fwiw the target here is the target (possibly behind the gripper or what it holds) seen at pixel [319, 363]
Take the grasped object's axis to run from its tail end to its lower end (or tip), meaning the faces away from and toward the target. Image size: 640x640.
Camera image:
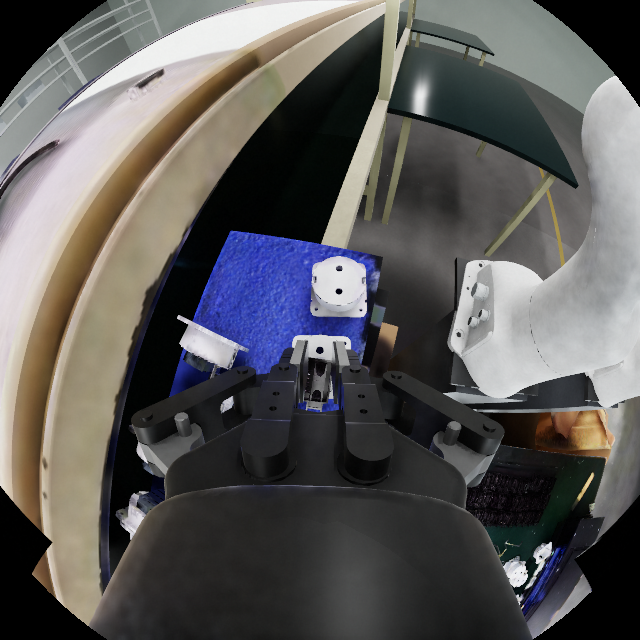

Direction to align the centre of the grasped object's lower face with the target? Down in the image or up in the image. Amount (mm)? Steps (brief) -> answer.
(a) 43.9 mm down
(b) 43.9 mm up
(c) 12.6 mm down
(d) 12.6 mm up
Lower end at (317,381), target at (319,363)
Gap along the axis ≈ 6.3 mm
Pushed straight on, it lands at (317,382)
Its miss has a component of 18.3 px down in the image
Scale that way ≈ 1.45 px/mm
Offset = 18.3 / 1.45 = 12.6 mm
Final answer: d
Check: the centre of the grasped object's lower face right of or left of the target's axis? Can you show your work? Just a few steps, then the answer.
Lower end at (317,381), target at (319,363)
Gap along the axis ≈ 6.3 mm
Pushed straight on, it lands at (317,382)
Its miss has a component of 1.6 px left
Scale that way ≈ 1.47 px/mm
Offset = 1.6 / 1.47 = 1.1 mm
Final answer: Left
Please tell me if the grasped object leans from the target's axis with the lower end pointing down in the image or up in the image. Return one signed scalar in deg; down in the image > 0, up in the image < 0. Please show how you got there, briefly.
Lower end at (317,381)
10 mm back along its center line: (316,385)
If it were straight, that would be at (315,380)
The difference has a component of 5.2 px down in the image
At about 1.6 px/mm, that's 5.2 / 1.6 = 3.2 mm
Its tail end leans asin(3.2 / 10) = 19° that way, so its lower end points up in the image
Final answer: -19
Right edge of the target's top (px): (349,363)
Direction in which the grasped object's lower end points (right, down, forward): [0.01, -0.03, 1.00]
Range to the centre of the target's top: 18.2 cm
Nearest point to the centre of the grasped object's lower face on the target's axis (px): (318,362)
